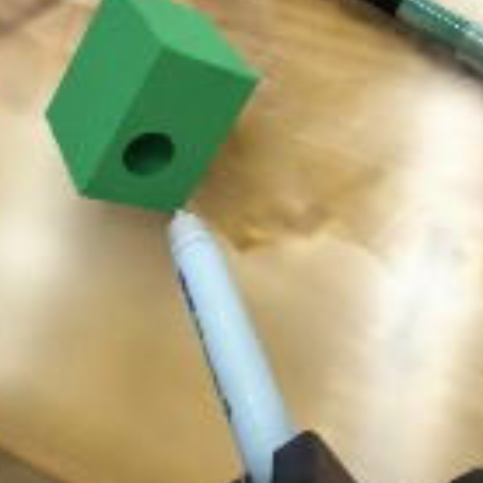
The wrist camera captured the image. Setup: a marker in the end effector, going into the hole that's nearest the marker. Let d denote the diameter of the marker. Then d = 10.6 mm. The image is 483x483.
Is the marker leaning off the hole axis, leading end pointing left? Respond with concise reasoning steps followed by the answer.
Leading end at [178, 210]
50 mm back along its center line: [239, 368]
If it were straight, that would be at [265, 366]
The difference has a component of 24.3 px left
At about 5.32 px/mm, that's 24.3 / 5.32 = 4.6 mm
Its back end leans asin(4.6 / 50) = 5° that way, so its leading end points right
Final answer: no

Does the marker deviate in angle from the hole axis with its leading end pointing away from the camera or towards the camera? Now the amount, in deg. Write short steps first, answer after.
Leading end at [178, 210]
50 mm back along its center line: [239, 368]
If it were straight, that would be at [265, 366]
The difference has a component of 10.0 px towards the camera
At about 2.81 px/mm, that's 10.0 / 2.81 = 3.6 mm
Its back end leans asin(3.6 / 50) = 4° that way, so its leading end points away from the camera
Final answer: away, 4 degrees

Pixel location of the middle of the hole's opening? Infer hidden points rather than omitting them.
[148, 154]

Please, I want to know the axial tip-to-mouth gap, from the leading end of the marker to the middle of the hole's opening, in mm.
21.0 mm

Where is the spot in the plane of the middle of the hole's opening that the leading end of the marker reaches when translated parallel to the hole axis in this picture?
[150, 160]
